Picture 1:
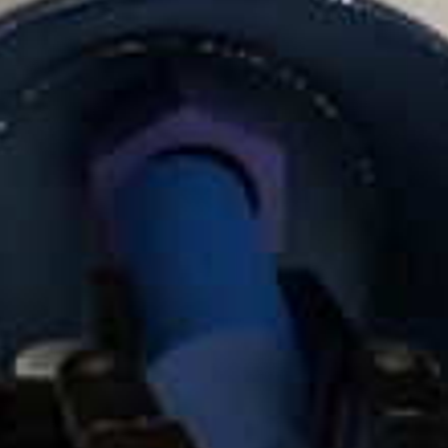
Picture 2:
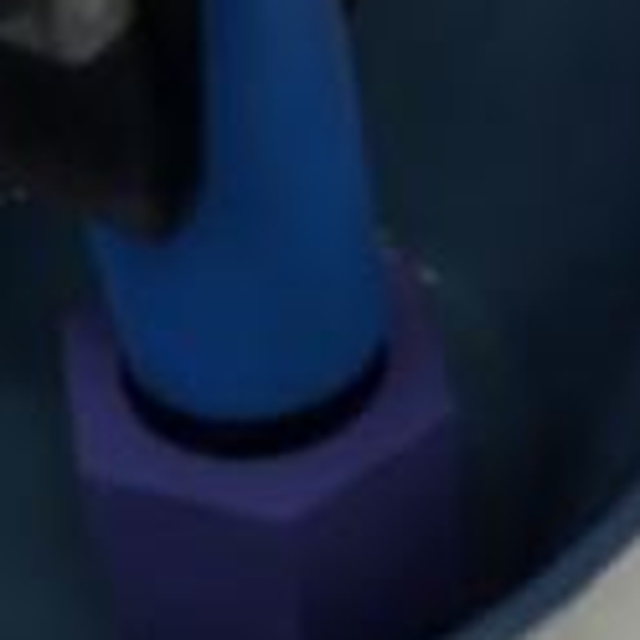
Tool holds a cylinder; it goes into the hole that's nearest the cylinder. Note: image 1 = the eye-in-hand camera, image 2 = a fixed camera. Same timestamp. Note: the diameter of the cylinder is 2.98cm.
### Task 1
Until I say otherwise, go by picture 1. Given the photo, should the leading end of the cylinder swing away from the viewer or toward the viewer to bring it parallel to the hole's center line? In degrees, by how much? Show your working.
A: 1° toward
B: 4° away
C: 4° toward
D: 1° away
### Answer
If it were straight, the cylinder would be seen about 27° from end-on
It's seen about 31° from end-on
Its tail end leans 31 - 27 = 4° away from the viewer, so its leading end points toward the viewer
=> B
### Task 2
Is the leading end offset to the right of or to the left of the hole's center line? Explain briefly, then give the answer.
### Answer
Leading end at (180, 216), hole at (190, 209)
Gap along the axis ≈ 2.4 mm
Pushed straight in, it lands at (178, 211)
Its miss has a component of 11.6 px to the left
Scale that way ≈ 4.58 px/mm
Offset = 11.6 / 4.58 = 2.5 mm
=> left
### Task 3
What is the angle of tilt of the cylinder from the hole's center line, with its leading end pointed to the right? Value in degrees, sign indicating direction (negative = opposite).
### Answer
1
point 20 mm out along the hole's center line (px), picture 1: (202, 252)
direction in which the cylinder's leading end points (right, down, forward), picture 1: [-0.03, -0.57, 0.82]
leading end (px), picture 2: (258, 327)
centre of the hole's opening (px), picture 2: (254, 358)
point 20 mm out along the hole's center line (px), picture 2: (235, 225)
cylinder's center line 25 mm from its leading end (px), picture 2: (217, 152)
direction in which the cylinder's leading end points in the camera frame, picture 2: [0.10, 0.69, 0.71]
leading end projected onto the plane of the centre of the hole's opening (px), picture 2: (260, 342)
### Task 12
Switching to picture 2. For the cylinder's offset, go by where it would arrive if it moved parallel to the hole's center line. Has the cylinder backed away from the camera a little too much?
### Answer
Yes
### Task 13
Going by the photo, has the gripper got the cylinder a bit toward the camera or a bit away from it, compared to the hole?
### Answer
A bit away from the camera, 2.4 mm.
